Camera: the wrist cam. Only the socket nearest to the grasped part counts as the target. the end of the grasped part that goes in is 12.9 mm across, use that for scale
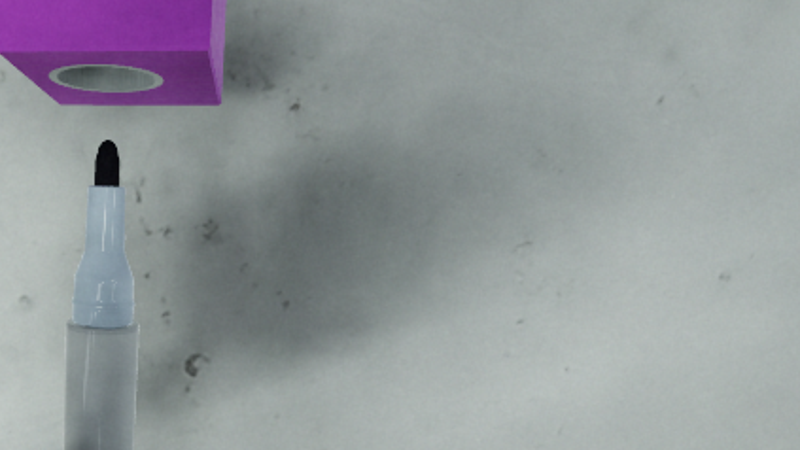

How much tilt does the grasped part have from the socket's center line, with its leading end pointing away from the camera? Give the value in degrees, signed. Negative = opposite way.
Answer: -6.6
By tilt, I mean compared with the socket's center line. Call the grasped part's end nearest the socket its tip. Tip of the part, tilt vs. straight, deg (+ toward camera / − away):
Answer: 6.6°
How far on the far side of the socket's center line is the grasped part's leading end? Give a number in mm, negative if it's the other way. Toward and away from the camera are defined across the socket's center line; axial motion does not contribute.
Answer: 2
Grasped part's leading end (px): x=108, y=140
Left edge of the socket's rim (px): x=56, y=77
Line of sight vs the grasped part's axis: 87.7 degrees
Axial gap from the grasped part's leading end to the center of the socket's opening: 9 mm
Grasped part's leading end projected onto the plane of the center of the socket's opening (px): x=109, y=82
